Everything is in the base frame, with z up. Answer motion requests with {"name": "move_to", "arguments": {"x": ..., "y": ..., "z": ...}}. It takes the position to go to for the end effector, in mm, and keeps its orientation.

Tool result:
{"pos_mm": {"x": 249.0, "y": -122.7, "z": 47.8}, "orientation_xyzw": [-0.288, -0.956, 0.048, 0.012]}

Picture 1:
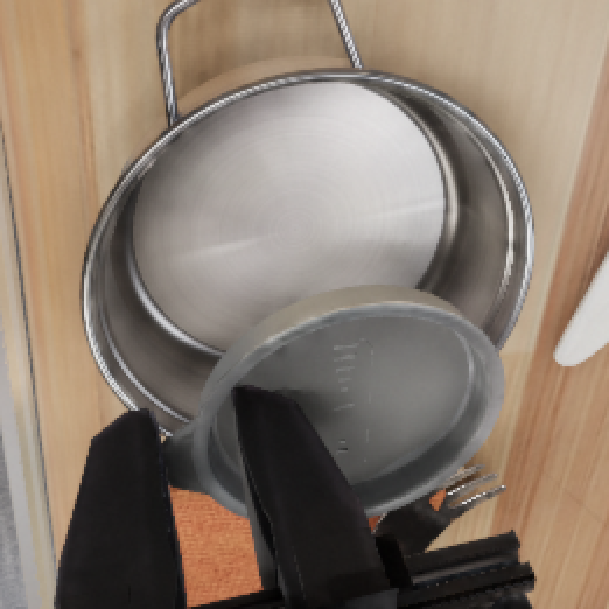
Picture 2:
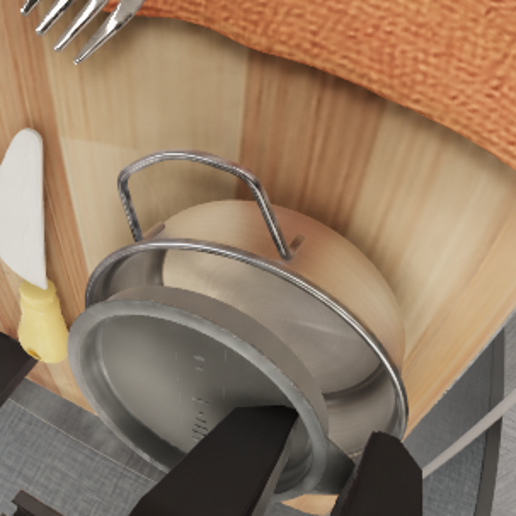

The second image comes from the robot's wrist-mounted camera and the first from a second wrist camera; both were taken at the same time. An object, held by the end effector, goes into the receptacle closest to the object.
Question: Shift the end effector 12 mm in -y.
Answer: {"name": "move_to", "arguments": {"x": 249.0, "y": -134.7, "z": 47.8}}
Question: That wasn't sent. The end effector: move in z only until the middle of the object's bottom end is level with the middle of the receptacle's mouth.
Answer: {"name": "move_to", "arguments": {"x": 249.0, "y": -122.7, "z": 33.7}}
